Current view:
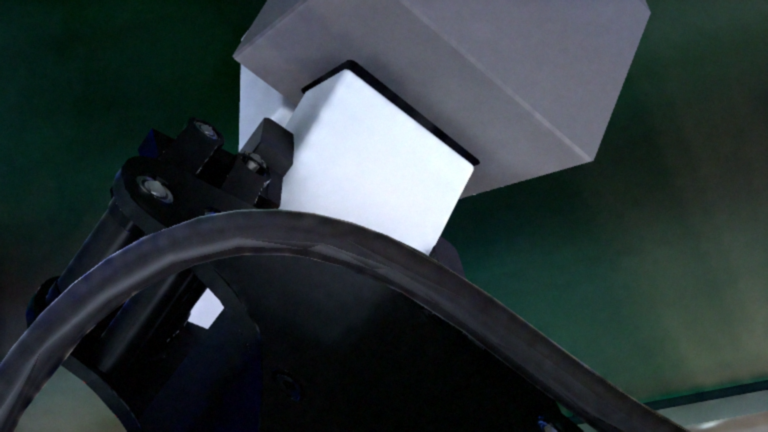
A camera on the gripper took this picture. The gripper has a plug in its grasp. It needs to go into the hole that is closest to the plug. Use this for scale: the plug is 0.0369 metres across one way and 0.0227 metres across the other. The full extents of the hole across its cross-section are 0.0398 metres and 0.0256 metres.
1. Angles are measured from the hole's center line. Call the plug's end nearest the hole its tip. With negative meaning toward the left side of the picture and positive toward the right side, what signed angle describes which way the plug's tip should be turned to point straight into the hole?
-2°

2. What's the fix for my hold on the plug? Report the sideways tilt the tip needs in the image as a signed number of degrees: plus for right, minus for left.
-2°

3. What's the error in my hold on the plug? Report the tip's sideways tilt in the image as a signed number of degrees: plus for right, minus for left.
2°

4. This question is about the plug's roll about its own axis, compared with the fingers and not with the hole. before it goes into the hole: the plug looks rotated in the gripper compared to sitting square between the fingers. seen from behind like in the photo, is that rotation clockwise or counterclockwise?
clockwise

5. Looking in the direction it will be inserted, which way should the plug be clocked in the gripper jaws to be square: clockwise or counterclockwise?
Counterclockwise

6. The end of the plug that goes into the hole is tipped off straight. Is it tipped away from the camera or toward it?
toward

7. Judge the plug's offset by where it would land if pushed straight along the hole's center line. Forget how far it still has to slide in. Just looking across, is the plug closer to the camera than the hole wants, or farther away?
closer

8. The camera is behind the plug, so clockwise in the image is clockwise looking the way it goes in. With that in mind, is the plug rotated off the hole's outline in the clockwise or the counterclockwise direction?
It's rotated off in the counterclockwise direction.

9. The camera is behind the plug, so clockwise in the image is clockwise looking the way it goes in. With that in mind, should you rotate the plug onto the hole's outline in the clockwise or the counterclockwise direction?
Rotate it in the clockwise direction.

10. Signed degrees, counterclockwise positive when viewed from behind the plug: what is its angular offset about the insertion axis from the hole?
+2
